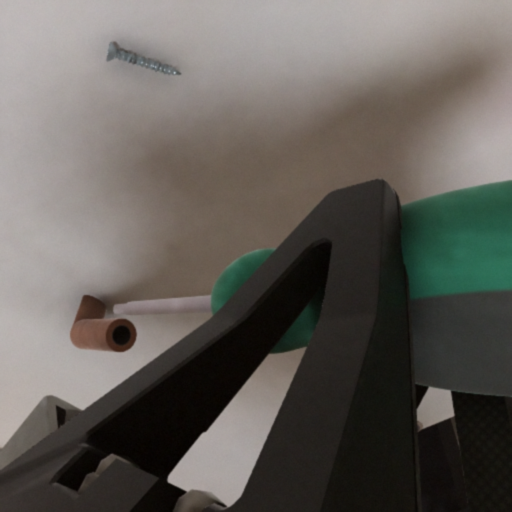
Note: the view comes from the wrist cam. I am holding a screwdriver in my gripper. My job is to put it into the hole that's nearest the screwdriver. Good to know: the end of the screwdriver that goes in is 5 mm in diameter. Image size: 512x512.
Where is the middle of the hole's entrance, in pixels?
[121, 335]
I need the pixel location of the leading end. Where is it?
[114, 309]
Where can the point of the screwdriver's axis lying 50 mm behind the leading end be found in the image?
[183, 304]
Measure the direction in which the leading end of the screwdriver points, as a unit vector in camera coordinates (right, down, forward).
[-0.64, 0.11, 0.76]
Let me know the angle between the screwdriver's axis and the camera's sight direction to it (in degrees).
25°
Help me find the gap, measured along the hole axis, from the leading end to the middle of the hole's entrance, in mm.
18.5 mm
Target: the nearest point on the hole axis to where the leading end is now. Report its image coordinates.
[142, 335]
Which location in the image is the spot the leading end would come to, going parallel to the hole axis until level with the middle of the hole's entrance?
[94, 310]
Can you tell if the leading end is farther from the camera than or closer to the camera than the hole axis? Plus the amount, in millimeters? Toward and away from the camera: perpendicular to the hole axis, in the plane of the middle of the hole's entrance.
Closer, 12.2 mm
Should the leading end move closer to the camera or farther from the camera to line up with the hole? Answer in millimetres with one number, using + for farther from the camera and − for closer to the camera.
12.2
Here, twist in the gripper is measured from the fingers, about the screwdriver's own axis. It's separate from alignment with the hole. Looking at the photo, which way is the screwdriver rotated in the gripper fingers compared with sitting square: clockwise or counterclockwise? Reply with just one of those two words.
counterclockwise
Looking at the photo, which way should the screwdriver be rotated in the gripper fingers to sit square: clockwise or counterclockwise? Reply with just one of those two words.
clockwise
